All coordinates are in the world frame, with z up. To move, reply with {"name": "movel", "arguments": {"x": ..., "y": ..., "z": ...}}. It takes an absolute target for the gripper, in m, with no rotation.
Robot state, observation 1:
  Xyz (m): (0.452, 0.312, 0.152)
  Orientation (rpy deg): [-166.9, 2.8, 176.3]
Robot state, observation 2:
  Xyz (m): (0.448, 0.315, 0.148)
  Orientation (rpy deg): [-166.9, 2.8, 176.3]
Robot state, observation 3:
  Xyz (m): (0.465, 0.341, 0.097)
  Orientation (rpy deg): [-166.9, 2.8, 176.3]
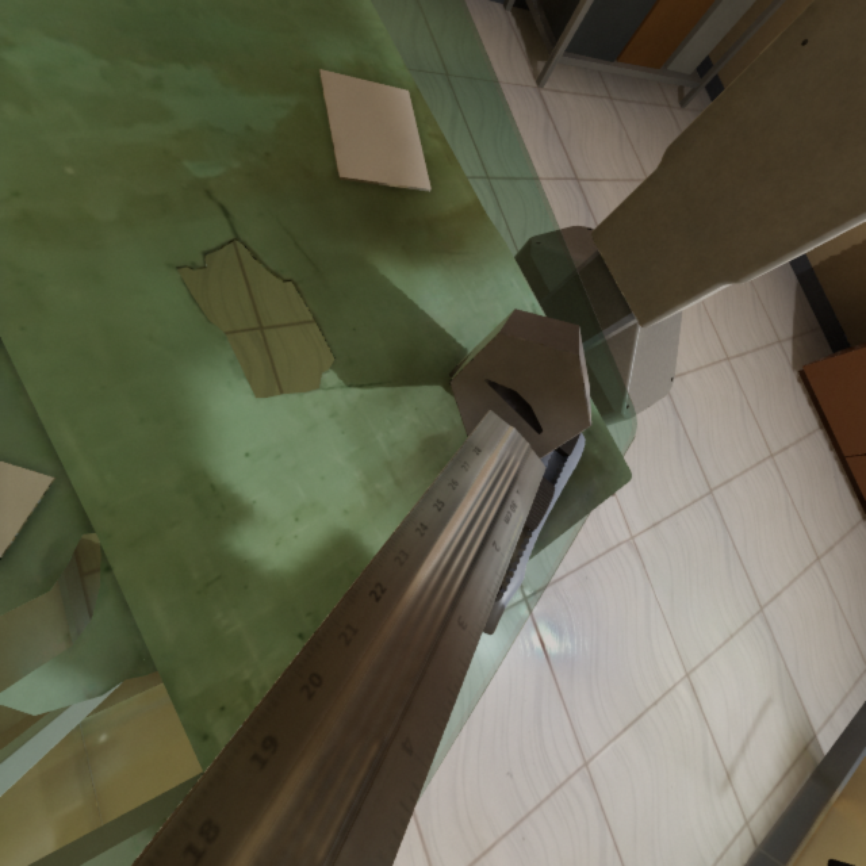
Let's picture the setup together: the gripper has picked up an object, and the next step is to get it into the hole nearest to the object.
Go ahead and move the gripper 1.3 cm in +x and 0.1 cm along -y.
{"name": "movel", "arguments": {"x": 0.478, "y": 0.340, "z": 0.097}}
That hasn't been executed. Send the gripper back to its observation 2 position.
{"name": "movel", "arguments": {"x": 0.448, "y": 0.315, "z": 0.148}}
